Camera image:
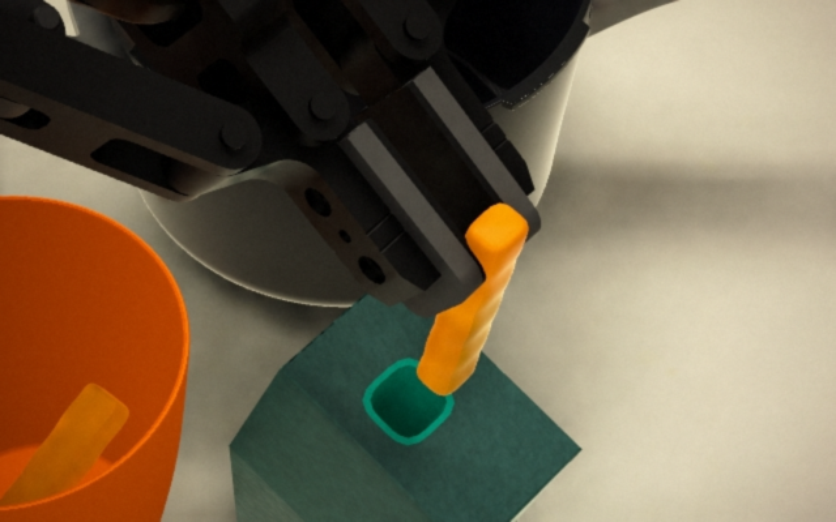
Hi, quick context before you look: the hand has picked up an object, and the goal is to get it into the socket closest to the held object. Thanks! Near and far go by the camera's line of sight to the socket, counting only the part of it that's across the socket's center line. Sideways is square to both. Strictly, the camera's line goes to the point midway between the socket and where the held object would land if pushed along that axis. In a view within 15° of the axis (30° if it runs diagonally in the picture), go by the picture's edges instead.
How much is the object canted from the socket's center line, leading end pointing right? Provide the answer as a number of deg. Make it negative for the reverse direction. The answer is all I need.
9
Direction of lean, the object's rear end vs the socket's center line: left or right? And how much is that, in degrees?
Left, 9 degrees
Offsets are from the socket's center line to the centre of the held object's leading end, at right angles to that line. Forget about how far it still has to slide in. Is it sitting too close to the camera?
Yes
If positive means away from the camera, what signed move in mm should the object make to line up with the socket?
+2.2 mm
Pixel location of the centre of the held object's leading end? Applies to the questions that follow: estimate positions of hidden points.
(444, 373)
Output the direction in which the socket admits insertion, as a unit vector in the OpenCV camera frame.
[-0.33, 0.47, 0.82]
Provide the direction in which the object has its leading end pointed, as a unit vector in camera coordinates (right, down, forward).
[-0.18, 0.53, 0.83]
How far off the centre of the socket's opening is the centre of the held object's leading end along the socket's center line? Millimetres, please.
19.8 mm
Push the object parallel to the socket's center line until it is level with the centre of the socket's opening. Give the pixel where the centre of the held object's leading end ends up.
(411, 414)
